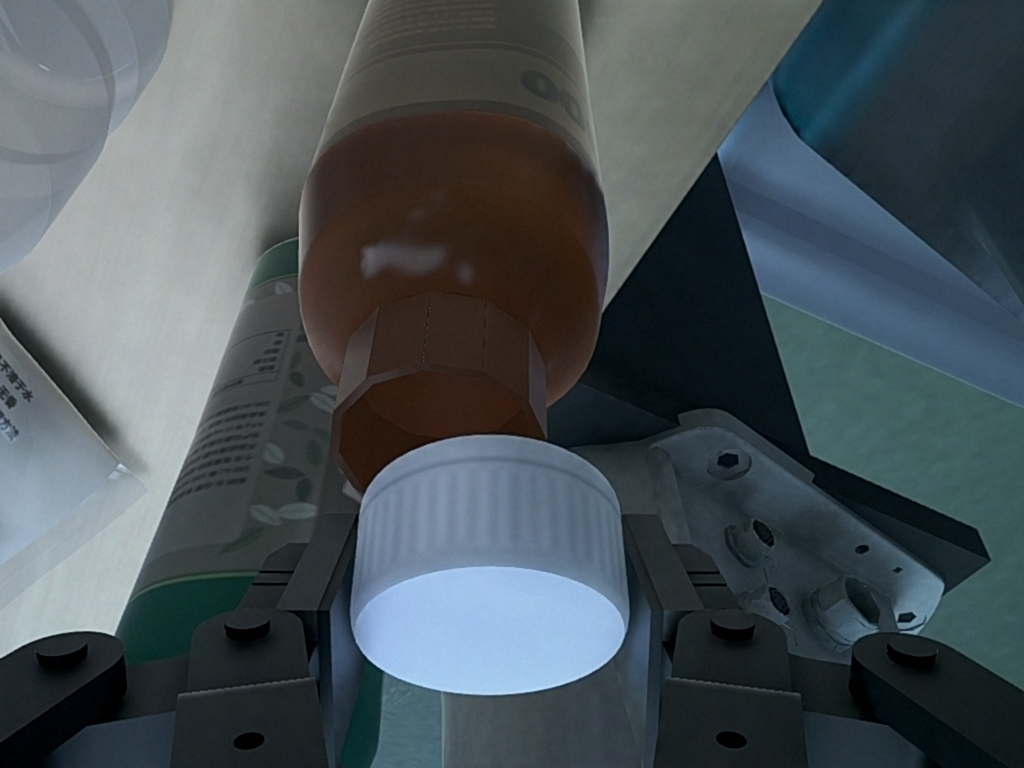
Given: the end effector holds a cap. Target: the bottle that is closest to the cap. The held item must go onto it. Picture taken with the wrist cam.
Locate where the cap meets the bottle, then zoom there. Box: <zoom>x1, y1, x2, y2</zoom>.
<zoom>270, 230, 770, 730</zoom>
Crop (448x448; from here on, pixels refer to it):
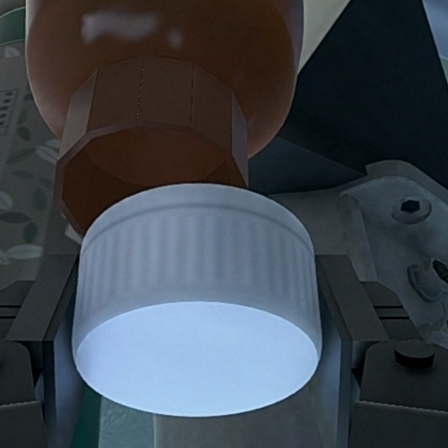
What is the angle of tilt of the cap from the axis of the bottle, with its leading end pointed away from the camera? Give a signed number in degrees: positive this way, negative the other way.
-7
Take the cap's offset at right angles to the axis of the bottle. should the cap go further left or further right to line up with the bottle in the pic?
further left
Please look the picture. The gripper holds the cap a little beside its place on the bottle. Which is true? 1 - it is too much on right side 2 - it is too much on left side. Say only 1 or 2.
1
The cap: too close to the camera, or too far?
Too far
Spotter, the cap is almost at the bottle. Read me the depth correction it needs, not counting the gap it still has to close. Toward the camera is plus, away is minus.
+6.0 mm
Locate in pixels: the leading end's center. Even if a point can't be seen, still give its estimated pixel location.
(197, 251)
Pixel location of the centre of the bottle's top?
(150, 194)
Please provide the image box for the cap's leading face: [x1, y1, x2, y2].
[82, 179, 311, 310]
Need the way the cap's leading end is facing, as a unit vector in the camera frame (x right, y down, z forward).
[-0.01, -0.75, 0.67]
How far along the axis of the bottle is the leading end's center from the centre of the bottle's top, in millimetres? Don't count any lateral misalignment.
6.9 mm
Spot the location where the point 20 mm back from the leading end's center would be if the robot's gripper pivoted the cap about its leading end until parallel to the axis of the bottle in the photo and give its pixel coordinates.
(194, 350)
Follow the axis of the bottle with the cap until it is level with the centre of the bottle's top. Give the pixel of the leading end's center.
(198, 221)
